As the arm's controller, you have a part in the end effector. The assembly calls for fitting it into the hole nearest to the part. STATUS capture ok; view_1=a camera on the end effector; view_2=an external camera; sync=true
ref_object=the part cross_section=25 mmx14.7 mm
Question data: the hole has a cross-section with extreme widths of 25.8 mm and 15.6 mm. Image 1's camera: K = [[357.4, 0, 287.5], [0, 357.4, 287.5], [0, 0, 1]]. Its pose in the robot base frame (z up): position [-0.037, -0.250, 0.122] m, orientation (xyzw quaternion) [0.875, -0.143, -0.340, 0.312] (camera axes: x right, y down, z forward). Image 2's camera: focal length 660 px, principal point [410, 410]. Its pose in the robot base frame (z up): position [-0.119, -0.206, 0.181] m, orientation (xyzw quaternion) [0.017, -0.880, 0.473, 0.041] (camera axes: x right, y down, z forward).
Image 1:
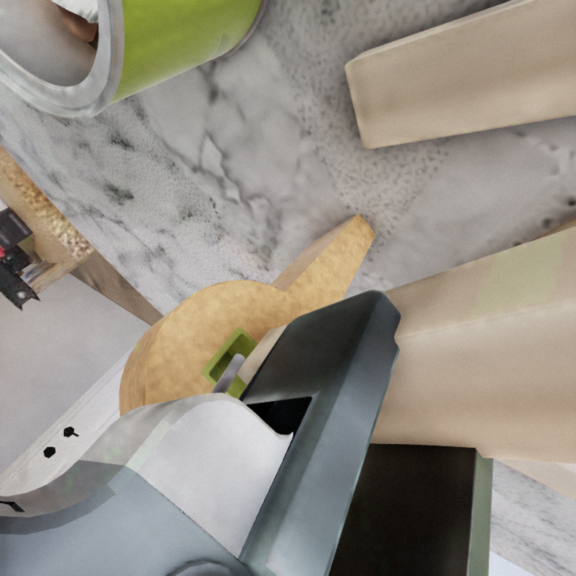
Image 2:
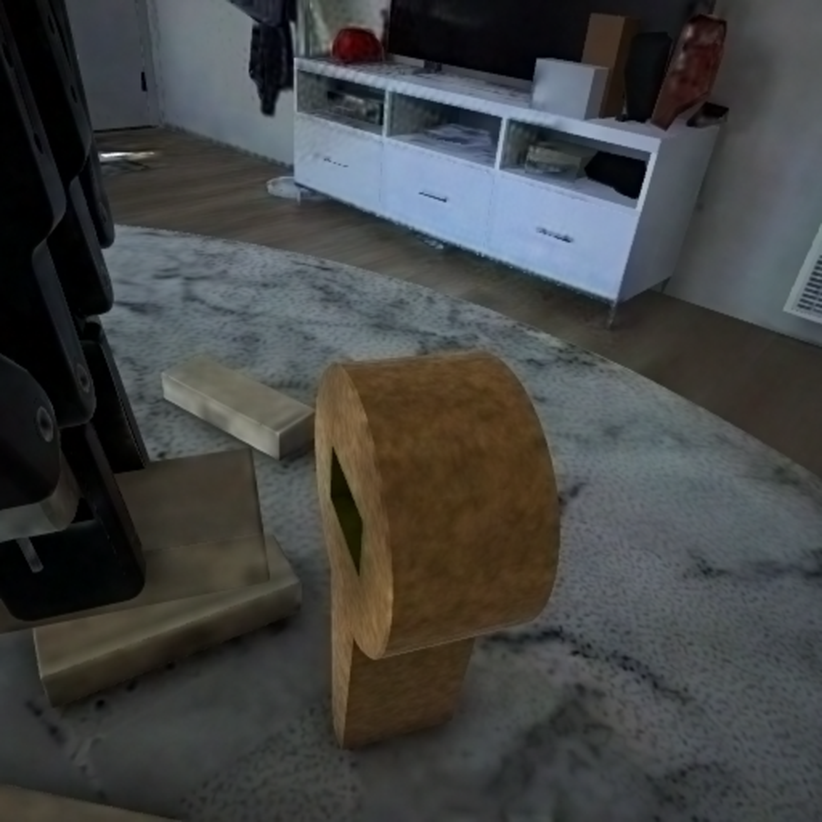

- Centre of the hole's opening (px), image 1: [256, 382]
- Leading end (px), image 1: [284, 386]
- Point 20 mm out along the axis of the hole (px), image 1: [296, 377]
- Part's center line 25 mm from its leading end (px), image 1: [363, 376]
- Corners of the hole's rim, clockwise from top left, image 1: [241, 332], [299, 390], [273, 434], [207, 373]
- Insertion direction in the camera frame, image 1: [-0.55, 0.28, 0.79]
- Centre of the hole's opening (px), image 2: [345, 508]
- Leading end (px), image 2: [260, 511]
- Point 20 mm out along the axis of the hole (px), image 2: [249, 523]
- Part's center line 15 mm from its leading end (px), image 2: [183, 524]
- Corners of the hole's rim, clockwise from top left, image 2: [331, 443], [362, 522], [359, 578], [330, 496]
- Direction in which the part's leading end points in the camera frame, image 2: [0.96, -0.14, 0.24]
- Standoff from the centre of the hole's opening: 17.7 mm
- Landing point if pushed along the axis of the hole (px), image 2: [345, 498]
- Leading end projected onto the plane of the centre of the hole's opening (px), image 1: [251, 390]
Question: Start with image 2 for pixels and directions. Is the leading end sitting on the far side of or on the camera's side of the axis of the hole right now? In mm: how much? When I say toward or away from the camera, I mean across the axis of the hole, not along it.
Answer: 1.9 mm to the camera's side
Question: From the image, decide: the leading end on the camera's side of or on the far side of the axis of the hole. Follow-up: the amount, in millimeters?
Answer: 1.9 mm to the camera's side
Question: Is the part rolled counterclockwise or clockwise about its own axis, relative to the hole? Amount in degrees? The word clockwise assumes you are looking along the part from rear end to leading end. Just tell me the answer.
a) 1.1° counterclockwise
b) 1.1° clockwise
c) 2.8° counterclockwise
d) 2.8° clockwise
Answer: d
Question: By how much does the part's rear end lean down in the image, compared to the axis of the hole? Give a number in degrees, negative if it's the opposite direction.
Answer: 0.8
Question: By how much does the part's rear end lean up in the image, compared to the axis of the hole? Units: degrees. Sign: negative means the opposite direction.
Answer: -0.8
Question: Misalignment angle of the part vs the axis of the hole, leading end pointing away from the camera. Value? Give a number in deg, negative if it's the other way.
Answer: -4.7
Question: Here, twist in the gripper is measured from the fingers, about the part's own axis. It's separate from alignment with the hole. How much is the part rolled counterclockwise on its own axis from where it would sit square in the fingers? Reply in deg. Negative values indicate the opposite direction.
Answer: -2.3
